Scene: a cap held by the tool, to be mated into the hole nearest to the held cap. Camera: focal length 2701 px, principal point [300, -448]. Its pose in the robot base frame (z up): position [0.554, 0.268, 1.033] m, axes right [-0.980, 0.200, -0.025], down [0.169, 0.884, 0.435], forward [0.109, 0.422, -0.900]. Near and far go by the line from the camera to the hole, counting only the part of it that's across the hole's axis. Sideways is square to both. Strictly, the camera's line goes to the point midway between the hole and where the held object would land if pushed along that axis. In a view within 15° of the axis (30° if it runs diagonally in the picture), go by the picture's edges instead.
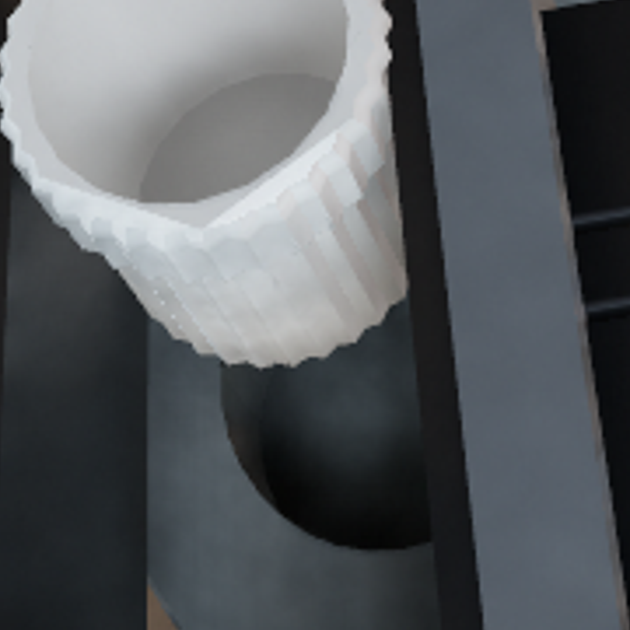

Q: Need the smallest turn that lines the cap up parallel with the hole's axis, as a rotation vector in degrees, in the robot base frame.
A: [-6, -1, -2]
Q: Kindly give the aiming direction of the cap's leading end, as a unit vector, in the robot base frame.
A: [-0.03, 0.90, -0.43]
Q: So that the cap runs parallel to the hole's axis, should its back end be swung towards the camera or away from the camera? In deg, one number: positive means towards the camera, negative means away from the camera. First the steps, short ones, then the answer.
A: Leading end at [282, 215]
10 mm back along its center line: [232, 126]
If it were straight, that would be at [241, 148]
The difference has a component of 23.7 px away from the camera
At about 20.29 px/mm, that's 23.7 / 20.29 = 1.2 mm
Its back end leans asin(1.2 / 10) = 7° that way, so its leading end points towards the camera
So: 7
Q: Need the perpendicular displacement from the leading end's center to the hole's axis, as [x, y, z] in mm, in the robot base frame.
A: [-1.9, 2.2, 3.5]
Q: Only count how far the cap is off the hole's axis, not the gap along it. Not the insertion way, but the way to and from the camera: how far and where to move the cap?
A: 4.6 mm closer to the camera
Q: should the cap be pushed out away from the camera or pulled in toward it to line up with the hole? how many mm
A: pulled in toward the camera, 4.6 mm
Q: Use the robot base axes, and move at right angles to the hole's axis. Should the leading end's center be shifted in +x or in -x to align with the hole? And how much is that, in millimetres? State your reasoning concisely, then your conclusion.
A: Move right ≈ -0.1 mm, along [-0.90, -0.23, -0.36]
Move away from the camera ≈ -4.6 mm, along [0.43, -0.48, -0.77]
x: -0.1 × -0.9 + -4.6 × 0.43 = -1.9 mm
So: -x, 1.9 mm
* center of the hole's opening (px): [379, 379]
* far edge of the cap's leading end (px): [207, 92]
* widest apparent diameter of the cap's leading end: 330 px
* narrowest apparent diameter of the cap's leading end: 298 px
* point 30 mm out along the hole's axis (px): [270, 199]
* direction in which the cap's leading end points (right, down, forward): [0.22, 0.60, 0.77]
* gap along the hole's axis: 15.6 mm
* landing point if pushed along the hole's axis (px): [336, 306]
